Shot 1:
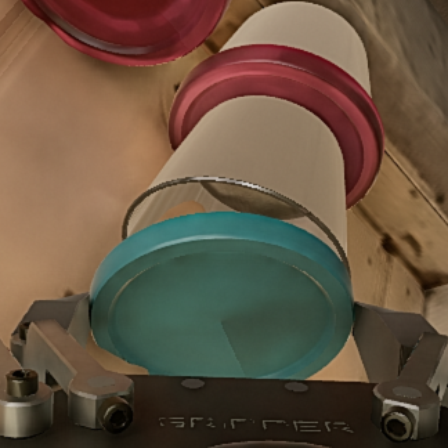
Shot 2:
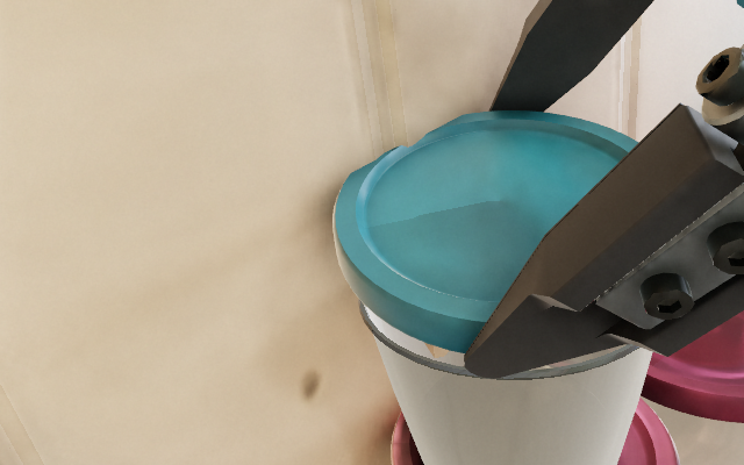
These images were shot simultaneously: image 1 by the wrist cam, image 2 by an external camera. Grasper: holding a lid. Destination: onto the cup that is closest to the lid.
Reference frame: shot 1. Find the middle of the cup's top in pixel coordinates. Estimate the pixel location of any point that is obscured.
[231, 265]
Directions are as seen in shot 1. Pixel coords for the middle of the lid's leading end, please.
[220, 305]
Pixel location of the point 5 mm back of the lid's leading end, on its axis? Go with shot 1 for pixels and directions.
[220, 318]
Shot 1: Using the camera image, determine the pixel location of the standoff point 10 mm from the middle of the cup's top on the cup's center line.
[223, 289]
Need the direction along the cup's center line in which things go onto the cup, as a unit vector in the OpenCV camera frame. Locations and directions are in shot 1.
[0.28, -0.69, 0.66]
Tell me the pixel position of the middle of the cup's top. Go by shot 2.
[504, 277]
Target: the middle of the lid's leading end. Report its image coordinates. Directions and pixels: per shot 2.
[499, 221]
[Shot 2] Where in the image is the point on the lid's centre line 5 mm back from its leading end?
[499, 205]
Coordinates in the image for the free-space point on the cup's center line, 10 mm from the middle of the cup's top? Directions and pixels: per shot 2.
[502, 242]
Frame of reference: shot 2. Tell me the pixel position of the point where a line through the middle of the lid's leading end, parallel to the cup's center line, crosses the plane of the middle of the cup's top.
[502, 278]
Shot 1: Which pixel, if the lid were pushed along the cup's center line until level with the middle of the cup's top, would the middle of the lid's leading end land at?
[232, 266]
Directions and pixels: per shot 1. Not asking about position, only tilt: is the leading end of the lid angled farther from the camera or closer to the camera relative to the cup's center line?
Farther
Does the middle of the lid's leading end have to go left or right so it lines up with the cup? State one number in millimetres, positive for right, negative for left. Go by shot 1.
-0.6
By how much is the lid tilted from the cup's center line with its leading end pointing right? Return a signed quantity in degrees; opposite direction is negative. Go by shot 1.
-15.1
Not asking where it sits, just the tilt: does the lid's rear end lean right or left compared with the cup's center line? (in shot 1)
Right
